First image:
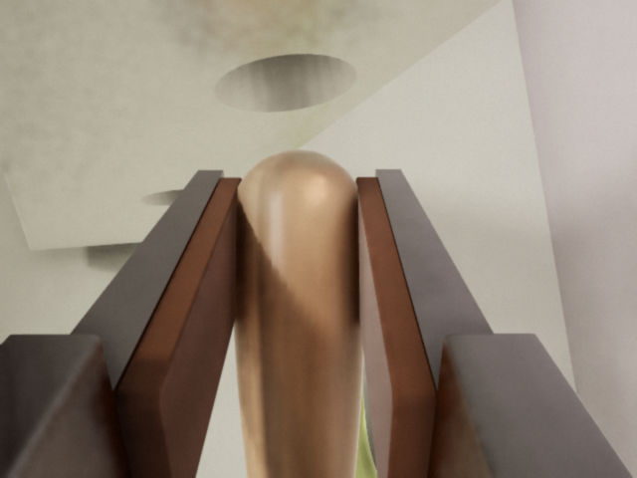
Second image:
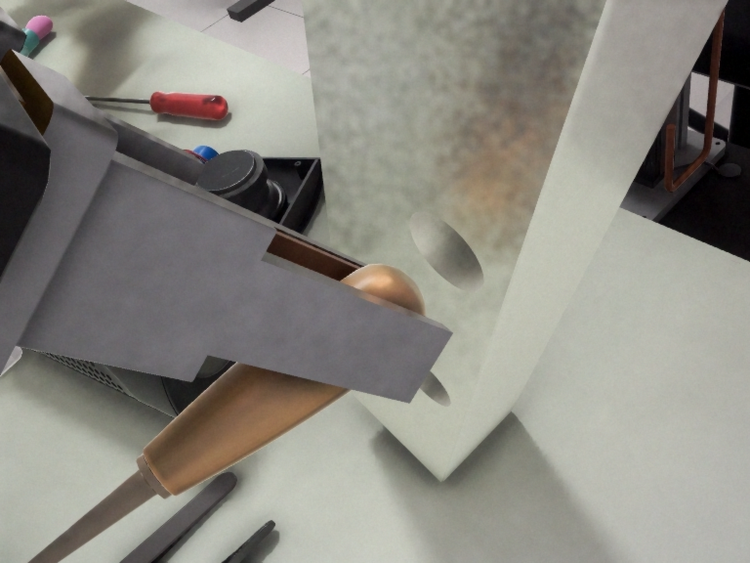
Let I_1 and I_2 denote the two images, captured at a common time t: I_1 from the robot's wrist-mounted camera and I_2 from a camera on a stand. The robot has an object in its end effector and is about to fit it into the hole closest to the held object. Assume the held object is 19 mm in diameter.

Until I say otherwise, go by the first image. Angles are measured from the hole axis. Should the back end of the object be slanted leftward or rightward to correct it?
It should be slanted rightward.
